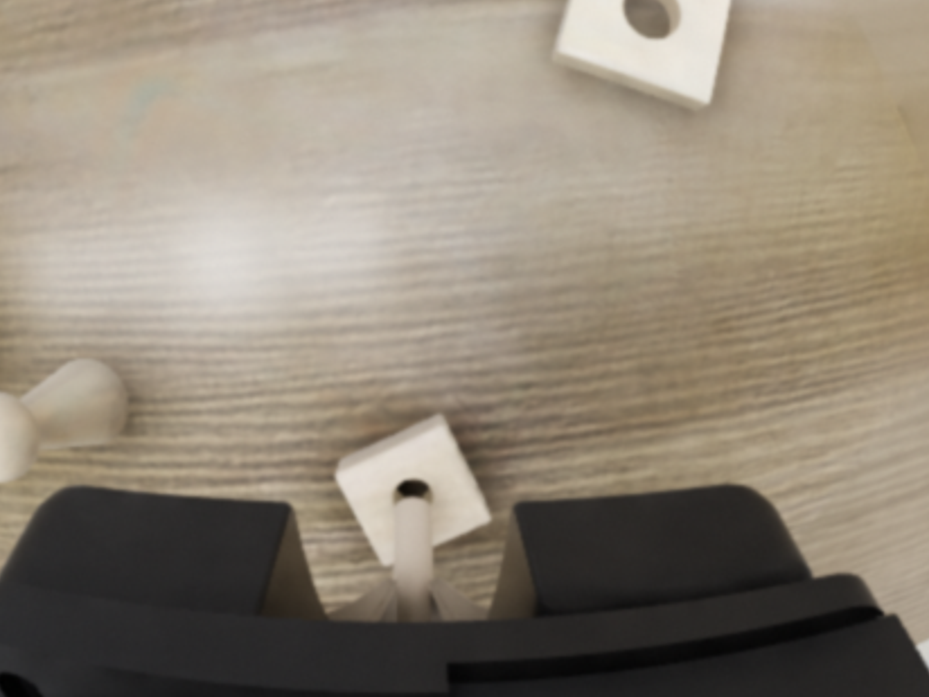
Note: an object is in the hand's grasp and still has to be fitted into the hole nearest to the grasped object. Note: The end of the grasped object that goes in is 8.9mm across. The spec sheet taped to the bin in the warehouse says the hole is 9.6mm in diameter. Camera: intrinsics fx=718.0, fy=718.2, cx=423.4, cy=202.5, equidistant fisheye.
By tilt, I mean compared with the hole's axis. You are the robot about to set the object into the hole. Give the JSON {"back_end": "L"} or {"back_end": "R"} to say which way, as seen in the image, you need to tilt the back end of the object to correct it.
{"back_end": "R"}

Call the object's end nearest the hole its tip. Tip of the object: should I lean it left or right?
Left.

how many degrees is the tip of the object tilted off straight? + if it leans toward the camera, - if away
+33°

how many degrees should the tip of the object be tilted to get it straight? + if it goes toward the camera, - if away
-33°

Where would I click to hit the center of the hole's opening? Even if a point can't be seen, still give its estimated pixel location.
[413, 498]

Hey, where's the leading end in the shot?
[413, 507]

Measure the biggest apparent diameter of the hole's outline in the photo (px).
39 px

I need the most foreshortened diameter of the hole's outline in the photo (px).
36 px

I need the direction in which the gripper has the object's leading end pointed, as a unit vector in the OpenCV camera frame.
[0.00, -0.46, 0.89]

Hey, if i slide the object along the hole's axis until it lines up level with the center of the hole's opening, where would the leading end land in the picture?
[412, 499]

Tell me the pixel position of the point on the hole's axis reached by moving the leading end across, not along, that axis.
[413, 505]
